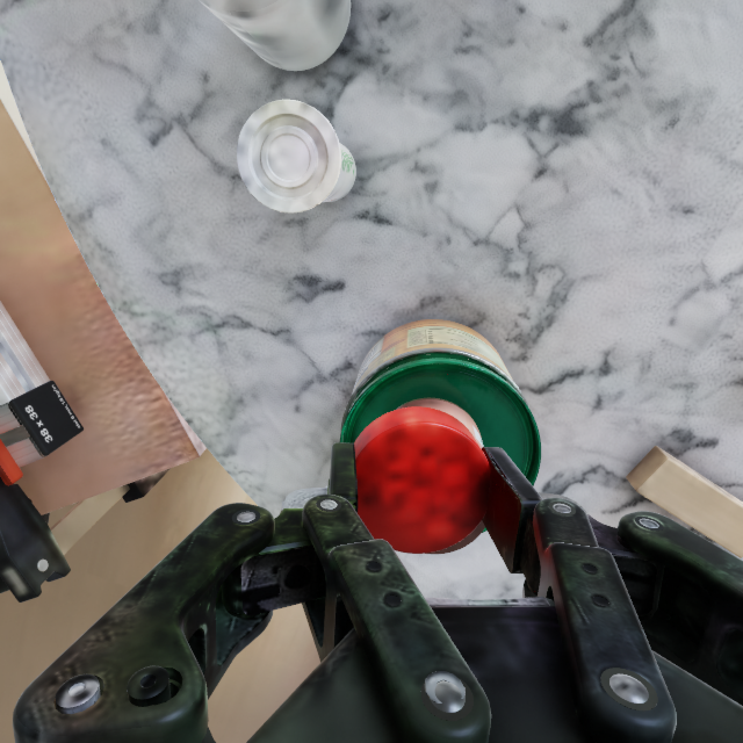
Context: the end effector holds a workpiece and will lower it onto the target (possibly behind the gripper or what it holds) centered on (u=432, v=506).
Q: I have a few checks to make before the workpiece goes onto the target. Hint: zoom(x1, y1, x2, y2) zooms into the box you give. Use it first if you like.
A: zoom(240, 300, 580, 640)
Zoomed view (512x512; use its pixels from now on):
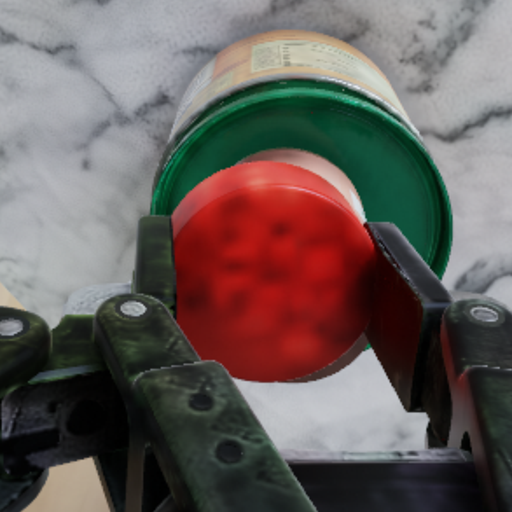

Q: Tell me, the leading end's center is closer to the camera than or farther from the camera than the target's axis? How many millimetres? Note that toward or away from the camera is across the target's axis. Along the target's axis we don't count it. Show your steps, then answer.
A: Leading end at x=262, y=257, target at x=289, y=311
Gap along the axis ≈ 5.8 mm
Pushed straight on, it lands at x=262, y=244
Its miss has a component of 67.2 px closer to the camera
Scale that way ≈ 3.91 px/mm
Offset = 67.2 / 3.91 = 17.2 mm
Answer: 17.2 mm closer

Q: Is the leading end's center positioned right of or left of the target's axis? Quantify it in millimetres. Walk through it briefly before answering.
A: Leading end at x=262, y=257, target at x=289, y=311
Gap along the axis ≈ 5.8 mm
Pushed straight on, it lands at x=262, y=244
Its miss has a component of 25.0 px left
Scale that way ≈ 4.45 px/mm
Offset = 25.0 / 4.45 = 5.6 mm
Answer: 5.6 mm left

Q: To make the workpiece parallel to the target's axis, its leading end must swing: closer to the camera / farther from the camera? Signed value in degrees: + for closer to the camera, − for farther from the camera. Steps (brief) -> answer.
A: If it were straight, the workpiece would be seen about 29° from end-on
It's seen about 27° from end-on
Its rear end leans 29 - 27 = 2° closer to the camera, so its leading end points farther from the camera
Answer: 2

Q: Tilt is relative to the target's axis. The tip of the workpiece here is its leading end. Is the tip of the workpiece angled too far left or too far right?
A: Too far left

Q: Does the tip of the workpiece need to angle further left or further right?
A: Further right

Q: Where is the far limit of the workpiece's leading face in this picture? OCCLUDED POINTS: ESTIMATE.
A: x=266, y=347

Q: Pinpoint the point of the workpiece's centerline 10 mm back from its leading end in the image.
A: x=269, y=279

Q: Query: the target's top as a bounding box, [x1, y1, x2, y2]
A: [203, 232, 377, 384]

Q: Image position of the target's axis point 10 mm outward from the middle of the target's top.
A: x=291, y=337

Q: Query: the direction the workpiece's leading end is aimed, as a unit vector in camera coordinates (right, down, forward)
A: [-0.05, -0.26, 0.96]

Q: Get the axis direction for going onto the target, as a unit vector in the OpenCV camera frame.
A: [0.08, -0.32, 0.95]

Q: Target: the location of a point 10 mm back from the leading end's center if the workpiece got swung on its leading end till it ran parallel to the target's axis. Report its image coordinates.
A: x=262, y=281
